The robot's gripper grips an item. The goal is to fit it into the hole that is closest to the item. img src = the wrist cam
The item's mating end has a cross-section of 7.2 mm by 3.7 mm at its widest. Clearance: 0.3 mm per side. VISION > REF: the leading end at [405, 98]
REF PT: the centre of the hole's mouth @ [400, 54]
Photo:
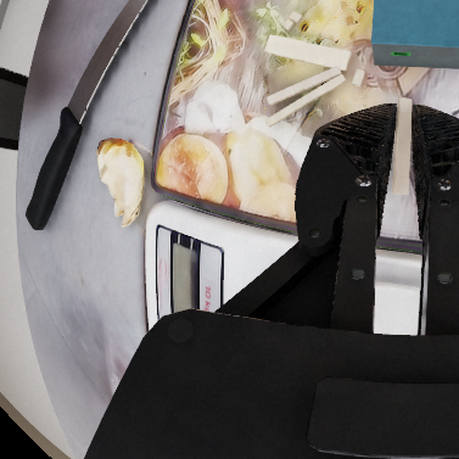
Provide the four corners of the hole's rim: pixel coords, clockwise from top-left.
[393, 52], [409, 53], [408, 55], [392, 55]
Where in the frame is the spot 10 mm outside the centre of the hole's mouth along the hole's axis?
[400, 73]
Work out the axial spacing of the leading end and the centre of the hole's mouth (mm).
22.5 mm
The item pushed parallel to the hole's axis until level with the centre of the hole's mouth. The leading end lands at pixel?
[406, 54]
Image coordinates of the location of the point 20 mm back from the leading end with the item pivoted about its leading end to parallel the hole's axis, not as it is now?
[403, 139]
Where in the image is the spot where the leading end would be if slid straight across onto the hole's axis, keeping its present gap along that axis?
[399, 98]
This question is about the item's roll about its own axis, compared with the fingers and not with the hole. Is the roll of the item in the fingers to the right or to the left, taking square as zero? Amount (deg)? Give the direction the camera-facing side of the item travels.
Unclear from this view: probably between 1.0° left and 37.0° right. A closer look or another angle would help.
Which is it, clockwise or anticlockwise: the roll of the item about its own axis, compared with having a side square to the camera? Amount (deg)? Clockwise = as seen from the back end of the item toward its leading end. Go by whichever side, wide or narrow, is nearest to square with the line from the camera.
Can't tell exactly from this view: somewhere between 52.0° clockwise and 13.0° clockwise. A closer look or another angle would help.
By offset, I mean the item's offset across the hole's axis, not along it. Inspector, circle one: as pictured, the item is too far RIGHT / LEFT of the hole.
Right
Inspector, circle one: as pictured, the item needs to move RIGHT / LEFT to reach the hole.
Left
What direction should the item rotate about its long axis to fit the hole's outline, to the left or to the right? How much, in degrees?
Hard to tell from this view: probably between 40.0° left and 2.0° left. I'd look again from closer, or from another side.
